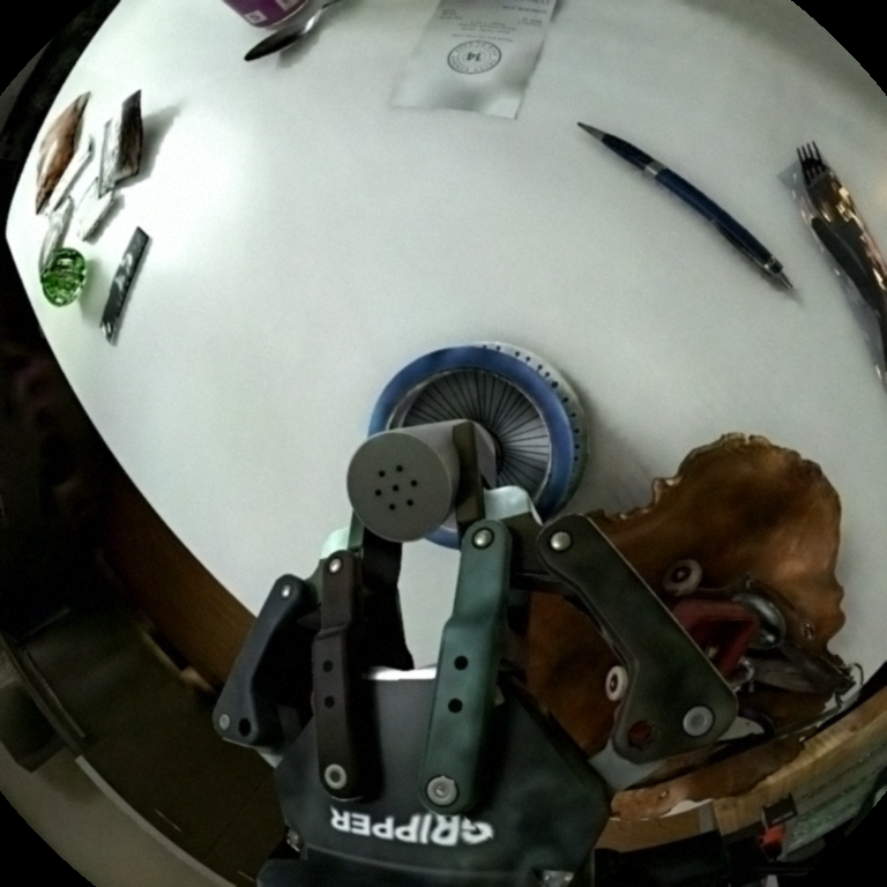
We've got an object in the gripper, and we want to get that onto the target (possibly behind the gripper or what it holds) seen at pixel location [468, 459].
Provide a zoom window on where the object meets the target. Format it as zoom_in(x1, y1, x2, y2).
zoom_in(330, 340, 570, 580)
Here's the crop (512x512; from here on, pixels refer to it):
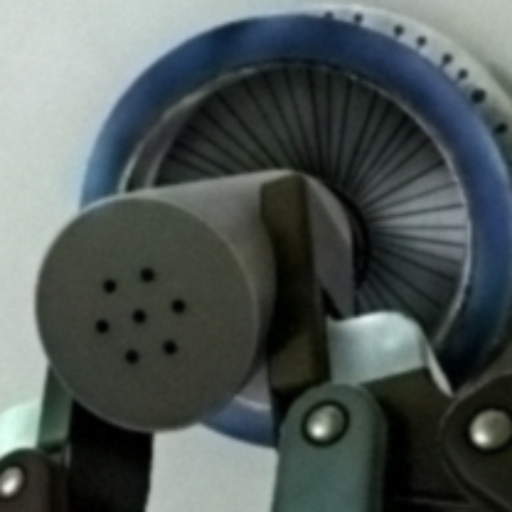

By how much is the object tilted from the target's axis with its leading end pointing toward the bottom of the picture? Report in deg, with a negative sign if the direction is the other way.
6

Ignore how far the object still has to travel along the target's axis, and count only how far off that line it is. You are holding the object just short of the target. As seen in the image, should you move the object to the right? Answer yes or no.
Yes

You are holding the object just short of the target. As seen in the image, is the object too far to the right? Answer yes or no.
No

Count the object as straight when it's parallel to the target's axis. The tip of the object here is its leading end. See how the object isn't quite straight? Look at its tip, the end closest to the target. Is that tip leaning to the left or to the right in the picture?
Right

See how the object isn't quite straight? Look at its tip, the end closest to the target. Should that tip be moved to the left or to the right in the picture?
Left

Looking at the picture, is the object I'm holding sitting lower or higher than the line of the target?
higher
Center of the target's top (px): (295, 254)
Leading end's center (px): (279, 242)
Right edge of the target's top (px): (361, 258)
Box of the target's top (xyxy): [231, 189, 360, 317]
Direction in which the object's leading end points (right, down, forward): [0.27, -0.10, 0.96]
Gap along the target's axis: 0.71 cm
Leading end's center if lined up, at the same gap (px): (289, 262)
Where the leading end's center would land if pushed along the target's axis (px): (285, 235)
